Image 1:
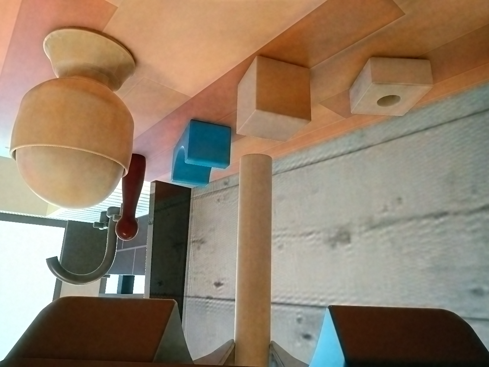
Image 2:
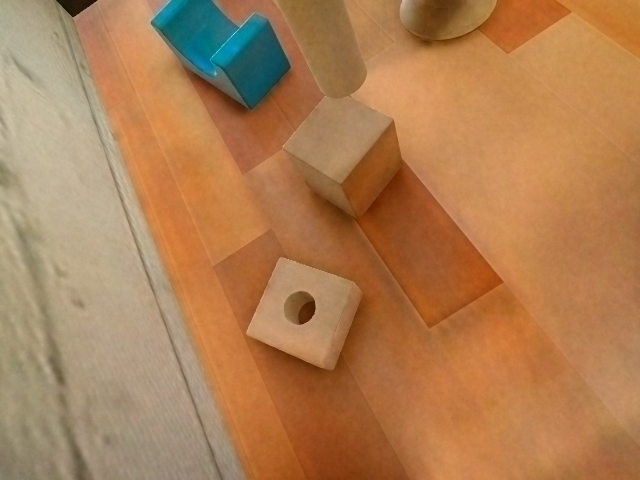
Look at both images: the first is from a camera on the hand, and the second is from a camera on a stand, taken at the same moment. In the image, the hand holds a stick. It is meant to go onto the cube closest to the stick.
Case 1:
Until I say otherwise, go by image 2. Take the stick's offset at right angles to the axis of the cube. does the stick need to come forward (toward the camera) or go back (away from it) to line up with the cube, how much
forward, 3.8 mm

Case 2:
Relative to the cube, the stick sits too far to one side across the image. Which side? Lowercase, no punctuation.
right

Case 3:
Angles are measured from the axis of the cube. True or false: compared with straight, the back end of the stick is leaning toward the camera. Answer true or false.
false

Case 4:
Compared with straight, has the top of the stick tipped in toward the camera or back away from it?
It has tipped 2.3 degrees back away from the camera.

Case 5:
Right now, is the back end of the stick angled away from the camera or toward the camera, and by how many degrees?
Away from the camera, 2.3 degrees

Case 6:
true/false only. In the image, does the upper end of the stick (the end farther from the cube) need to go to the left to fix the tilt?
false
